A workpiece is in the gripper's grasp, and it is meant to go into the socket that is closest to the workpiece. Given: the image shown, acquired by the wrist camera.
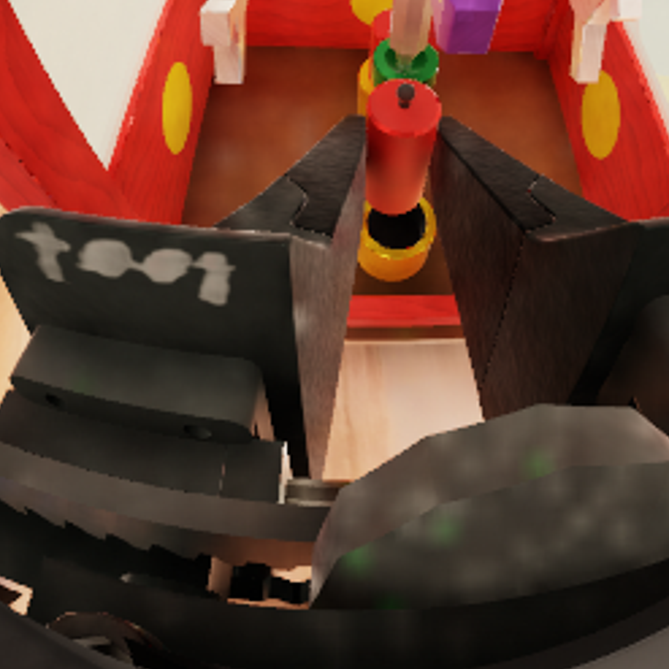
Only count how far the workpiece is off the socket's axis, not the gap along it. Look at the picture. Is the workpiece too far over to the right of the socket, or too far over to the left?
left

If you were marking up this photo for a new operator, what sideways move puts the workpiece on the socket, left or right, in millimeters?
Right, 2.5 mm

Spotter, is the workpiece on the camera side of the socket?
No

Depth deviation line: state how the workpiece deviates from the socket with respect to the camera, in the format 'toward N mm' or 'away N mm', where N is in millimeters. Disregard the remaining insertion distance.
away 2.1 mm

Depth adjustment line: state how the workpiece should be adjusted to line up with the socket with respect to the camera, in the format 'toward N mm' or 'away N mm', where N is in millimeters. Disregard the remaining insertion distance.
toward 2.1 mm
